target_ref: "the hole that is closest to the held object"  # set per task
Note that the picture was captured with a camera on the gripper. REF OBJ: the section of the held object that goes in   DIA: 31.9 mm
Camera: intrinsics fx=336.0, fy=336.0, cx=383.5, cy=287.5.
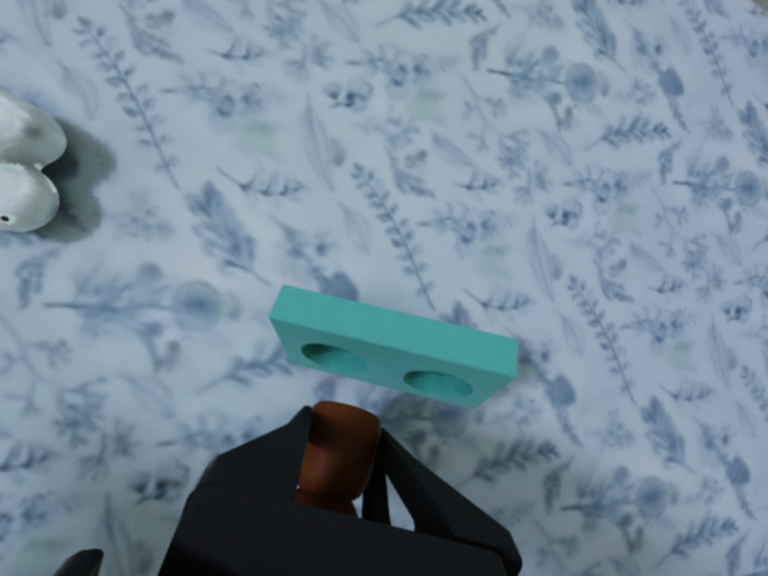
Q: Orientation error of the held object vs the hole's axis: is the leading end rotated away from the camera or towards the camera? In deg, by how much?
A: 0.0 deg

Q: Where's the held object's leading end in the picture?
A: [348, 411]

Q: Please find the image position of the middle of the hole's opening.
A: [334, 359]

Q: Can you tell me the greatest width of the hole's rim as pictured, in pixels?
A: 69 px

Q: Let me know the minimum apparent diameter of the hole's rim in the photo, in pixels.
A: 22 px

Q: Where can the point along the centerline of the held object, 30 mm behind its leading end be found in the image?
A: [327, 488]

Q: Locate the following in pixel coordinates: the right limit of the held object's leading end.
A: [381, 421]

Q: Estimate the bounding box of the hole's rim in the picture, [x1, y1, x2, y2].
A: [300, 343, 367, 373]

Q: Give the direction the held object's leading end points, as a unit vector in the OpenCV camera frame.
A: [0.22, -0.82, 0.53]

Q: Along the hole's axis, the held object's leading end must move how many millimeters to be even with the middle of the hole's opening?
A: 21.2 mm

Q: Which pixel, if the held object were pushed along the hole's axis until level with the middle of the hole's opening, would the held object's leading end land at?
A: [360, 366]
